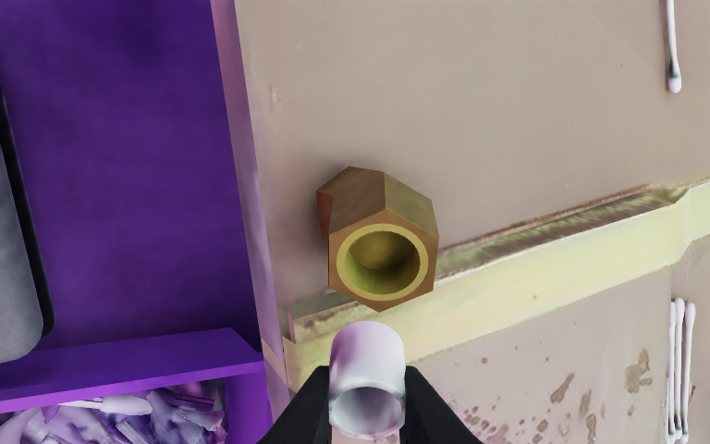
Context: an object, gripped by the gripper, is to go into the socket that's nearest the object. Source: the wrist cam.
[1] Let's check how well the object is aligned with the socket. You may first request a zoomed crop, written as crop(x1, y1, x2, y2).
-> crop(260, 144, 560, 444)
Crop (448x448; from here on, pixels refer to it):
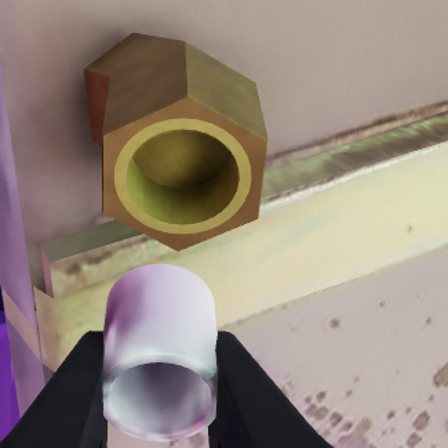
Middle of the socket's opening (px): (182, 178)
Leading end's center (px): (160, 304)
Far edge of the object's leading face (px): (160, 343)
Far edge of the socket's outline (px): (182, 224)
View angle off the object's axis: 43°
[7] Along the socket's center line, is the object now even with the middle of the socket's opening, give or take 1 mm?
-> No
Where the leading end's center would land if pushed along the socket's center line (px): (161, 246)
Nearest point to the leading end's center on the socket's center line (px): (184, 232)
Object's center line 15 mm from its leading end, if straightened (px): (159, 383)
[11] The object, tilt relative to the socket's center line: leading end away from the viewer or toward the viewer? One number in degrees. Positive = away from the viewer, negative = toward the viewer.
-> -1
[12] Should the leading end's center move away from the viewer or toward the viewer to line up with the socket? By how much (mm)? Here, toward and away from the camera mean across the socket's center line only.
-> Toward, 13.2 mm
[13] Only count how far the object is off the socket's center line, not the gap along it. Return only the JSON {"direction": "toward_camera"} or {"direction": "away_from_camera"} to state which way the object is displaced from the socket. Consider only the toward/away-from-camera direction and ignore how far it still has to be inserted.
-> {"direction": "away_from_camera"}
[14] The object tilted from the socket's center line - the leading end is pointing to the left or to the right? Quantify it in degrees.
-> 0°
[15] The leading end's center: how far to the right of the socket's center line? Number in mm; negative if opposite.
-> -3.5
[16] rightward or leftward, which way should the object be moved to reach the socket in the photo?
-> rightward
